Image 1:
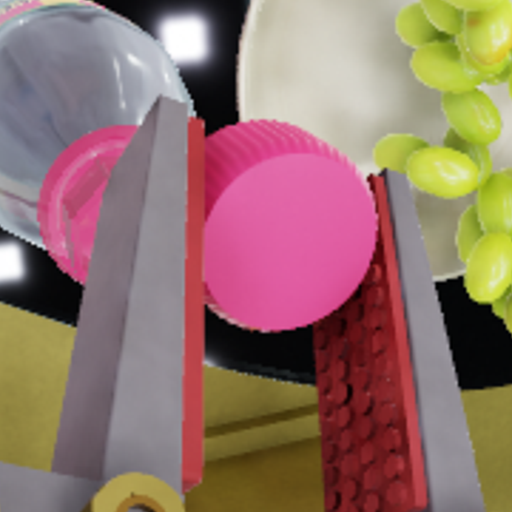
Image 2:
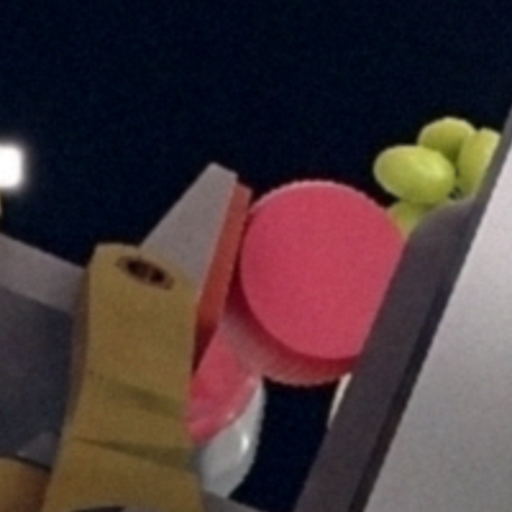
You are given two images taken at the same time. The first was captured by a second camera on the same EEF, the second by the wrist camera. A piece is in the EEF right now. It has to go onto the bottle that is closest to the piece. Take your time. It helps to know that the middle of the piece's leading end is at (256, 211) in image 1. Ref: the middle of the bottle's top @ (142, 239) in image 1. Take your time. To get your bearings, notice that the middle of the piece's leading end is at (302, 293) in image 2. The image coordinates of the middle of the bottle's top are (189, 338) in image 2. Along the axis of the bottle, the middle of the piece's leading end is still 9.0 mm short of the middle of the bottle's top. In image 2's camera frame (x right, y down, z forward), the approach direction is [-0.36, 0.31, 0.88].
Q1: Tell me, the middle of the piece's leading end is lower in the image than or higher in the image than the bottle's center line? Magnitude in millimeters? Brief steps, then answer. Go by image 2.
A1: Leading end at (302, 293), bottle at (189, 338)
Gap along the axis ≈ 9.0 mm
Pushed straight on, it lands at (289, 306)
Its miss has a component of 39.9 px up in the image
Scale that way ≈ 5.8 px/mm
Offset = 39.9 / 5.8 = 6.9 mm
=> 6.9 mm higher
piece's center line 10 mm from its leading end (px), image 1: (277, 231)
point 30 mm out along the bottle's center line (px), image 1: (187, 310)
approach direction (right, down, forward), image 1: [-0.27, -0.17, 0.95]
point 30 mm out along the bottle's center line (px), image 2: (222, 295)
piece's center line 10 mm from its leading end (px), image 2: (318, 278)
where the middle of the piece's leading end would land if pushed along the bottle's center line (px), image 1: (239, 196)
